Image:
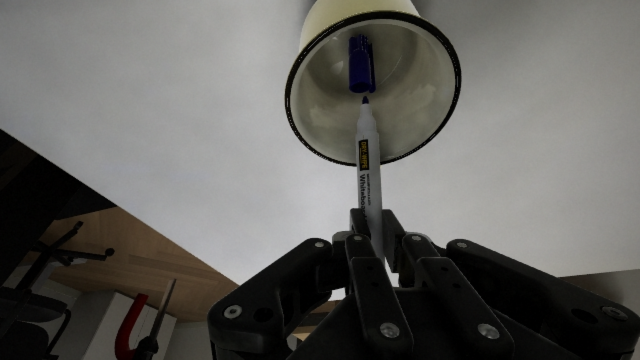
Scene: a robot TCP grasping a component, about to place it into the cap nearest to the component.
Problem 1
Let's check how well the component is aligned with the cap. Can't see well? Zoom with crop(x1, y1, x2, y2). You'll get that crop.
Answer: crop(320, 50, 420, 150)
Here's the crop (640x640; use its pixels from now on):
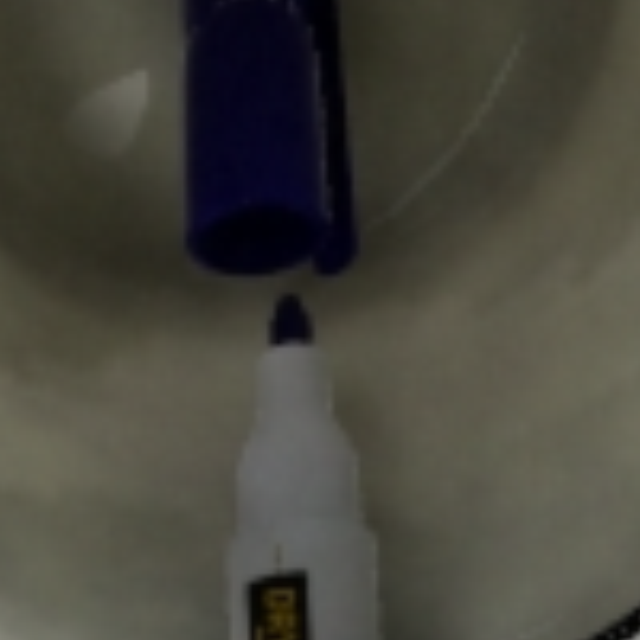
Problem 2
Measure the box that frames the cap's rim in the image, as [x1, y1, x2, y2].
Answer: [196, 205, 318, 272]
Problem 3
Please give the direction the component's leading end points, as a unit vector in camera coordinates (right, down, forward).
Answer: [-0.01, -0.98, 0.21]
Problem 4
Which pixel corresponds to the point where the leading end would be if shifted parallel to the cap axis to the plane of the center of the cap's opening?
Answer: [285, 227]
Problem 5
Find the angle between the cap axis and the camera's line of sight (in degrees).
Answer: 59 deg
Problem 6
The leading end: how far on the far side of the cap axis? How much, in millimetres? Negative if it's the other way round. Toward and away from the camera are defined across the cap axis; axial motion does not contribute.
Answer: -1.9
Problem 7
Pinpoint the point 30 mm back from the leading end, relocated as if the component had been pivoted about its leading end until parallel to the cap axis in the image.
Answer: [302, 558]
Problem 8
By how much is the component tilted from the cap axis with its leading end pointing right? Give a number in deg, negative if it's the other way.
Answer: 0
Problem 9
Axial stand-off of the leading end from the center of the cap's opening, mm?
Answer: 8.0 mm
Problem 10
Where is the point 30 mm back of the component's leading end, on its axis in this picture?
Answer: [301, 558]
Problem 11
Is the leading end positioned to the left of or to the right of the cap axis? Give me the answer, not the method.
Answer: Right
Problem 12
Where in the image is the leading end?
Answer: [289, 295]
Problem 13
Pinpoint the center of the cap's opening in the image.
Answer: [257, 240]
